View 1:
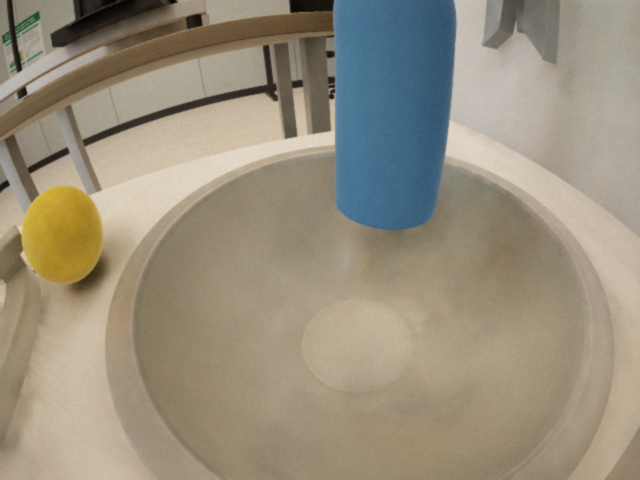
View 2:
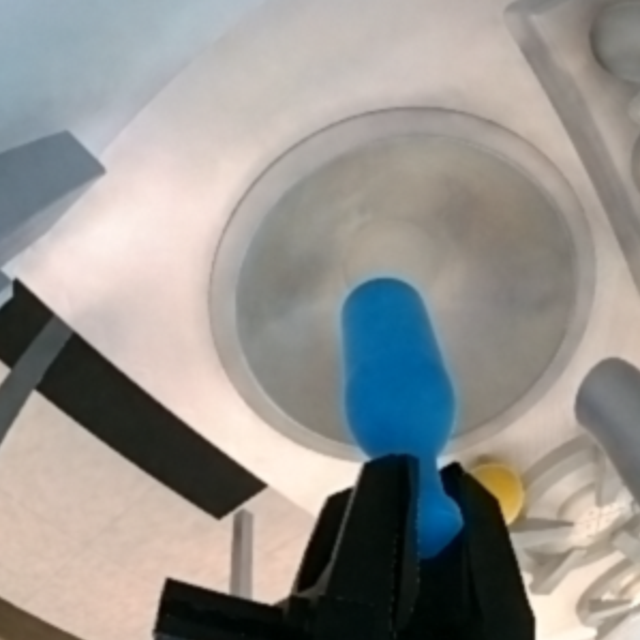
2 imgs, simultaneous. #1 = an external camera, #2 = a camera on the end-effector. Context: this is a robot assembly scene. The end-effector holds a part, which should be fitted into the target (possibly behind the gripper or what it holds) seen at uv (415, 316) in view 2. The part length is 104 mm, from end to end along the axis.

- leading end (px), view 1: (385, 203)
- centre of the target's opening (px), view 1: (368, 237)
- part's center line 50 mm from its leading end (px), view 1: (394, 38)
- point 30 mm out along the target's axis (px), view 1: (371, 137)
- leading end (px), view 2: (383, 315)
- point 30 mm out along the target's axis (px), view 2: (433, 356)
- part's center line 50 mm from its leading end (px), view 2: (397, 390)
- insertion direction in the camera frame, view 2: [-0.18, -0.60, 0.78]
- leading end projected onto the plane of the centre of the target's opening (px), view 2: (382, 311)
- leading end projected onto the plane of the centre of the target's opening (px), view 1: (384, 213)
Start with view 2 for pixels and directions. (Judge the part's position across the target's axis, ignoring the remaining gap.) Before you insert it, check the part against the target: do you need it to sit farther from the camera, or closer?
Farther
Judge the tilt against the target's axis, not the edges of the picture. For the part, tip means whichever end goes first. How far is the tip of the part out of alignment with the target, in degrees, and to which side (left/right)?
3 degrees, right
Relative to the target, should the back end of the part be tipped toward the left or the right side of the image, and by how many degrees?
Toward the right side, 3 degrees
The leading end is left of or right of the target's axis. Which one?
left
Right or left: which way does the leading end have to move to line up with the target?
right
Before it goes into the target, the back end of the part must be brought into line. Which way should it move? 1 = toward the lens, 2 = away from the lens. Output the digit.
2
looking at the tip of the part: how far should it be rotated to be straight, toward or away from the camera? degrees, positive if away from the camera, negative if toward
-2°
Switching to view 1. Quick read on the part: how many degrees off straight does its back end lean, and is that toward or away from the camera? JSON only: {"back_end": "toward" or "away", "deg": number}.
{"back_end": "away", "deg": 4}
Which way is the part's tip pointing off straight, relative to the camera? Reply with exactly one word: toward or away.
toward
